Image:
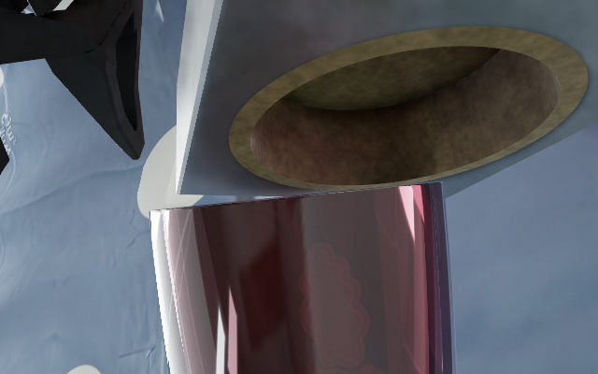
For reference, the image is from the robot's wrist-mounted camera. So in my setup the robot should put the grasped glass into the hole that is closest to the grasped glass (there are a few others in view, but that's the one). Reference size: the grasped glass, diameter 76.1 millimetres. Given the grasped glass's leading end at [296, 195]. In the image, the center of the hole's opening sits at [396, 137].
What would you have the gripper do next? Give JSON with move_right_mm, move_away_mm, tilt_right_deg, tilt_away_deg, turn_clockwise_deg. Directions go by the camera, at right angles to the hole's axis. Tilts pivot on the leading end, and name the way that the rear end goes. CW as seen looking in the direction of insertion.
{"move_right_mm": 28.5, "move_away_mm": -2.4, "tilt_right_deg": 1, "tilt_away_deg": -18, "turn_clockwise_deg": 0}
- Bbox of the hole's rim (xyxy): [250, 46, 560, 185]
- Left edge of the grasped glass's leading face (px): [162, 209]
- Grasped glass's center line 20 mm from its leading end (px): [303, 269]
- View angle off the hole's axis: 67°
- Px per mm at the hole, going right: 3.8
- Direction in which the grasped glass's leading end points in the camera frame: [-0.10, -0.99, 0.02]
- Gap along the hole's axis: 12 mm
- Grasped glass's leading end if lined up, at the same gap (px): [403, 179]
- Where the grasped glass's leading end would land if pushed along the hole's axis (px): [292, 154]
